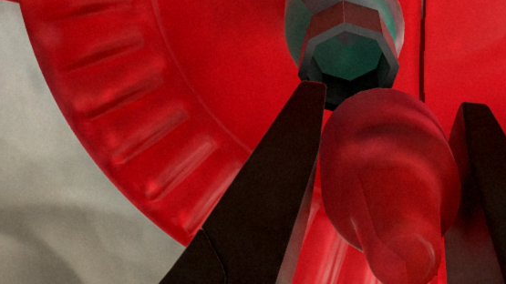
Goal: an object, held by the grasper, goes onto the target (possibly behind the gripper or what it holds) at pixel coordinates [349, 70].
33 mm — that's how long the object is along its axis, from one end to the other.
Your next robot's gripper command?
Tilt the object's tail end 4° away from the viewer, pivoting on its leading end. Shift the object 4 mm to the left and 11 mm toward the viewer. Then guide it straight on.
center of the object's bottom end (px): (382, 149)
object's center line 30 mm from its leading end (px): (394, 244)
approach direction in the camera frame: [0.03, -0.38, 0.92]
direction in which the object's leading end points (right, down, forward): [0.05, -0.32, 0.95]
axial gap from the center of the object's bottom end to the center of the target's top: 9 mm
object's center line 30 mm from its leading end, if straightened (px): (397, 258)
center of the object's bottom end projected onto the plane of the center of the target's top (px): (379, 126)
